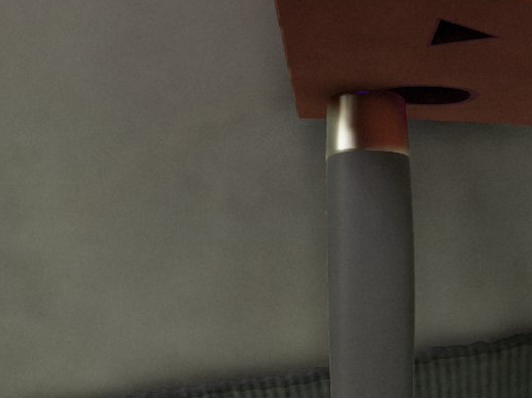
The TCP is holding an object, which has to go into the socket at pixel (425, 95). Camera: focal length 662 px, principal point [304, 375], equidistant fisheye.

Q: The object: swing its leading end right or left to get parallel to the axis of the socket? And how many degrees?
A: right, 1 degree

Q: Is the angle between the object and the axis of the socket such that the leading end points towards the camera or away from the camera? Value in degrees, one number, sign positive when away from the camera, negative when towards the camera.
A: 10
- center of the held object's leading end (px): [366, 99]
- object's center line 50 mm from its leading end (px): [371, 372]
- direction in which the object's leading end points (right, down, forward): [0.00, -1.00, 0.06]
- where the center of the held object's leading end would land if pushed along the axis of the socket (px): [366, 95]
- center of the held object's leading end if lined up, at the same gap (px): [426, 99]
